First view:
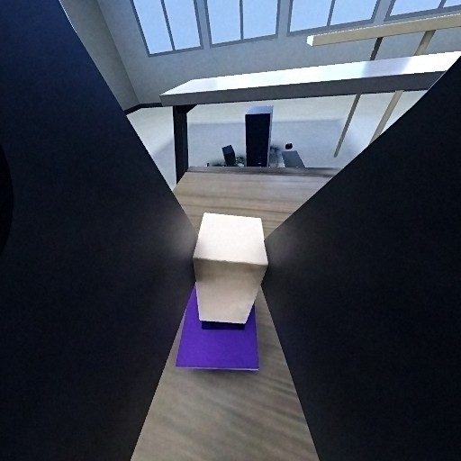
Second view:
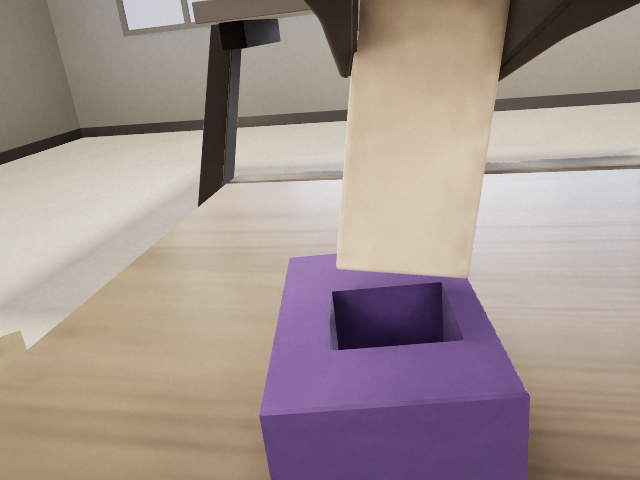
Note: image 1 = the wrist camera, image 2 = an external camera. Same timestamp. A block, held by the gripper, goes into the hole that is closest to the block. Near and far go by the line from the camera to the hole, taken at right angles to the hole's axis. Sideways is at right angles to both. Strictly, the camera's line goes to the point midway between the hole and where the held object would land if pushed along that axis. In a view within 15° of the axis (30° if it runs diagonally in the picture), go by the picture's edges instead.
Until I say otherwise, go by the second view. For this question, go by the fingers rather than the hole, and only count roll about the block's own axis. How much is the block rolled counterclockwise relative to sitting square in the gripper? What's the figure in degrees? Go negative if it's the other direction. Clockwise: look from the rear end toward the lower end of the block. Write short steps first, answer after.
Across its lower end, its midline runs from (336, 252) to (456, 264)
Square in the fingers, that would run from (336, 253) to (455, 263)
So it's rolled about 2° clockwise
Final answer: -2
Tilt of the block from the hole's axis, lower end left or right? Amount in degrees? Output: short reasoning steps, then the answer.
Lower end at (396, 258)
50 mm back along its center line: (424, 42)
If it were straight, that would be at (383, 42)
The difference has a component of 42.9 px right
At about 4.7 px/mm, that's 42.9 / 4.7 = 9.1 mm
Its rear end leans asin(9.1 / 50) = 10° that way, so its lower end points left
Final answer: Left, 10 deg
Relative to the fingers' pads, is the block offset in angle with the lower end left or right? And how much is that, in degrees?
Left, 2 deg
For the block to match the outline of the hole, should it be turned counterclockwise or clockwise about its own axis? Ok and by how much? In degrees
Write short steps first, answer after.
Across its lower end, its midline runs from (336, 252) to (456, 264)
Matched to the hole, that would run from (336, 252) to (456, 263)
So it's rolled about 1° clockwise
Final answer: Counterclockwise, 1 deg
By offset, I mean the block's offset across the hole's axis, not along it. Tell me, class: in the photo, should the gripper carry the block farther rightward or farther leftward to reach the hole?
It should carry it farther leftward.
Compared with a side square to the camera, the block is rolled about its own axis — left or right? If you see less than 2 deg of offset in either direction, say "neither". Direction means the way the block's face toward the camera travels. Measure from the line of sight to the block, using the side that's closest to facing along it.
Right
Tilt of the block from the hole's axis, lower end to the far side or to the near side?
Near side
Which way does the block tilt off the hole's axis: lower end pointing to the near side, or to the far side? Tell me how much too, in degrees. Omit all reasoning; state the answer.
Near side, 8 deg
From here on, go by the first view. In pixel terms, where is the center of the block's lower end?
(224, 300)
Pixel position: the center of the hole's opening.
(223, 307)
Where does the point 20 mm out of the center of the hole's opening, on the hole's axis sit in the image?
(219, 297)
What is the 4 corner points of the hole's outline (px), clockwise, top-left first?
(206, 287), (243, 287), (244, 330), (200, 329)
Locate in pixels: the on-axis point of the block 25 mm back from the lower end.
(227, 280)
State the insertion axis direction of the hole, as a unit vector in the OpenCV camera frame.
[0.10, 0.66, 0.74]
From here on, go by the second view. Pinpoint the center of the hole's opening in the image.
(390, 313)
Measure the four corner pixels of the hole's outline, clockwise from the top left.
(330, 291), (441, 282), (465, 340), (329, 350)
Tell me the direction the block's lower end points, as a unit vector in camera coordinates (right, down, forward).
[-0.09, 0.96, 0.26]
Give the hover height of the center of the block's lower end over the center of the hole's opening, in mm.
15.1 mm
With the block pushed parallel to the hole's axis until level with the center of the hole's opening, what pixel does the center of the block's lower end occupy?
(399, 312)
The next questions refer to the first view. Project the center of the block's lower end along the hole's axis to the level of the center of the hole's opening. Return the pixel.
(226, 307)
